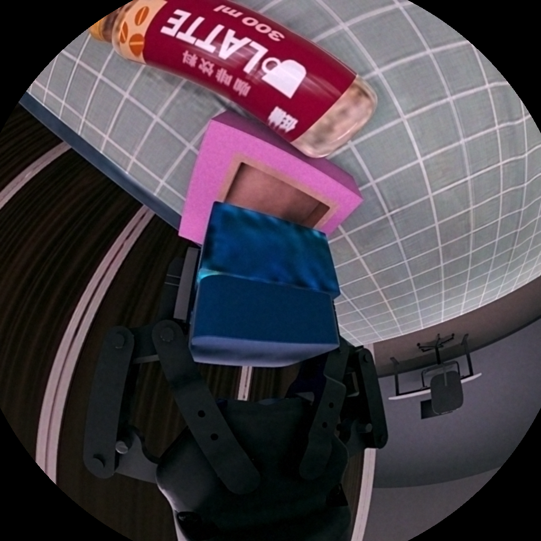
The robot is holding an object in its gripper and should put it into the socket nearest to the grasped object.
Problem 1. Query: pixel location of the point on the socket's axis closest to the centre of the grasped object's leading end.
(258, 253)
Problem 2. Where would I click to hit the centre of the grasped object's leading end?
(254, 253)
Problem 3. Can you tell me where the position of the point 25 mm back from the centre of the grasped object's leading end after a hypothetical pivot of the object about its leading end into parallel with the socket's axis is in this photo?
(247, 287)
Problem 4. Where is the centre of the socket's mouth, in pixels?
(265, 219)
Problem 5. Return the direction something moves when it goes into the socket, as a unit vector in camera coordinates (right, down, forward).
[0.10, -0.78, 0.62]
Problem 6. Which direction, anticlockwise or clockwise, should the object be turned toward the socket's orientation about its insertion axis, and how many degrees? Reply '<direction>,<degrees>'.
clockwise,3.3
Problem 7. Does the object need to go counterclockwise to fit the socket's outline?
No
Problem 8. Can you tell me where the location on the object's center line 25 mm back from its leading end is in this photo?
(254, 289)
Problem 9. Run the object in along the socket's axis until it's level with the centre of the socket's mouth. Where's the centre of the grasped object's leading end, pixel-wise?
(261, 218)
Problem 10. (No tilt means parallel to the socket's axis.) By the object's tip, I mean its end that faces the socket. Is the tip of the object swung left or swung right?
It's swung left.
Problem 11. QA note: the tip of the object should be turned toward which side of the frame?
Right
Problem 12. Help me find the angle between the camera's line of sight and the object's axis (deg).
51.4
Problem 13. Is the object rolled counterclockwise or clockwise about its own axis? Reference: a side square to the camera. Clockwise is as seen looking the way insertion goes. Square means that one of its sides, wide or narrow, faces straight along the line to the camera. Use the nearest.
clockwise
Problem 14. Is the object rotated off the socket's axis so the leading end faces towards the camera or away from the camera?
towards
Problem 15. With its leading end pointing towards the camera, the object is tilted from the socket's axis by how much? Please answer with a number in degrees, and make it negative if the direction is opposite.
2.8
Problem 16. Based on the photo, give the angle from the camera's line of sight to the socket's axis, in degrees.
38.3
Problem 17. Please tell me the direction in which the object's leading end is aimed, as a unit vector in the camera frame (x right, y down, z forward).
[-0.04, -0.83, 0.56]
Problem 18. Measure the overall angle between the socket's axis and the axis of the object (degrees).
9.3
